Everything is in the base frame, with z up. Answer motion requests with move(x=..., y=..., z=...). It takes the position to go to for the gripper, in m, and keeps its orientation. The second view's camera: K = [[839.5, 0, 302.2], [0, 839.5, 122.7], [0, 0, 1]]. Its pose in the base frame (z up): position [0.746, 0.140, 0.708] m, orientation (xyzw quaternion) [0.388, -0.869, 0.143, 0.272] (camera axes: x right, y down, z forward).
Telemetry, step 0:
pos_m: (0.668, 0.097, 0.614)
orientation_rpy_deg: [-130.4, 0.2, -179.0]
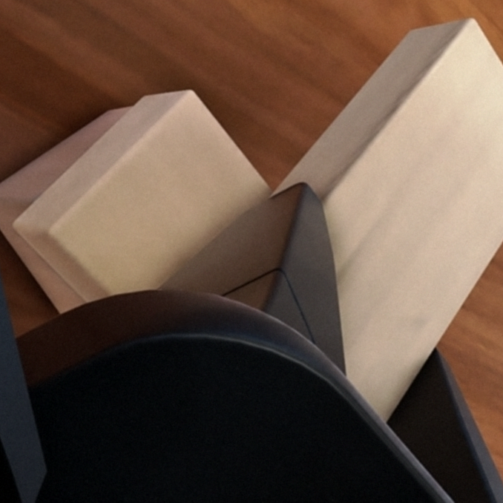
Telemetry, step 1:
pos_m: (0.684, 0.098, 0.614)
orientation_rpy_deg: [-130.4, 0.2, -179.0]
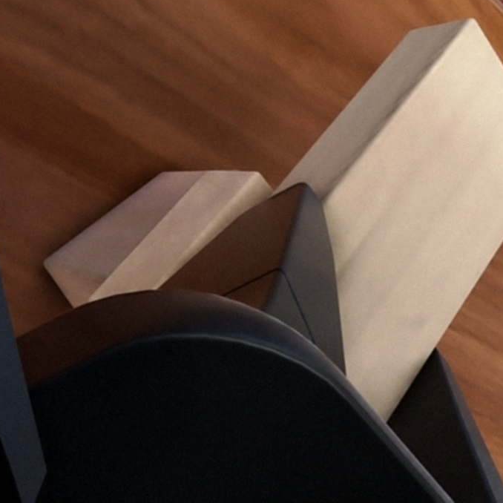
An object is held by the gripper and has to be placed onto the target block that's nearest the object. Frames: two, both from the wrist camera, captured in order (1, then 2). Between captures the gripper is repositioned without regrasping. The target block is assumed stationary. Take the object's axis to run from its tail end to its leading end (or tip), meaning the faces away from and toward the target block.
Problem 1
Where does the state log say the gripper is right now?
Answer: (0.684, 0.098, 0.614)
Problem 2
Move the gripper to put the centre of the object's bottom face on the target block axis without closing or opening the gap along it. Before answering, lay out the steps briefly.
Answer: Now at (0.684, 0.098, 0.614)
Move by (0.002, 0.005, 0.000)
x: 0.684 + 0.002 = 0.686
y: 0.098 + 0.005 = 0.103
z: 0.614 + 0.000 = 0.614
Final answer: move(x=0.686, y=0.103, z=0.614)
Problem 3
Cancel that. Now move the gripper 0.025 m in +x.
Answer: move(x=0.709, y=0.098, z=0.614)
